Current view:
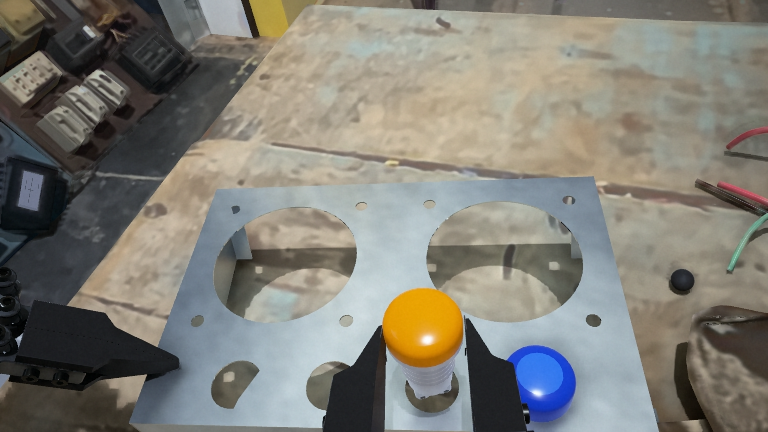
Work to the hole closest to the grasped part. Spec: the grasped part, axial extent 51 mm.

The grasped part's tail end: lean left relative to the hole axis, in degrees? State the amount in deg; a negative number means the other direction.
0.4
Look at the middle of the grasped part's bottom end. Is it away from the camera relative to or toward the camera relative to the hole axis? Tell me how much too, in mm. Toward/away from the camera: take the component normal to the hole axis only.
0 mm
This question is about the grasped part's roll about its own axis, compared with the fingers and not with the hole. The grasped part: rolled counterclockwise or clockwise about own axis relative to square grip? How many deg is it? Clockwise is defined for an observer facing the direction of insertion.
counterclockwise, 12.6°
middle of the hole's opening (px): x=431, y=386
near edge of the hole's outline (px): x=435, y=412
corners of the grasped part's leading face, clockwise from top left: x=410, y=375, x=443, y=366, x=451, y=392, x=417, y=402
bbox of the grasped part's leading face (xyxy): [410, 366, 451, 402]
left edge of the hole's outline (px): x=404, y=389
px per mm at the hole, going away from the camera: 2.4
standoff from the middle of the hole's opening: 3 mm
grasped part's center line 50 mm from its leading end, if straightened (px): x=422, y=315
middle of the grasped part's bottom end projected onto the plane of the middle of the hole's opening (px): x=431, y=387
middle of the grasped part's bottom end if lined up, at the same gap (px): x=431, y=383
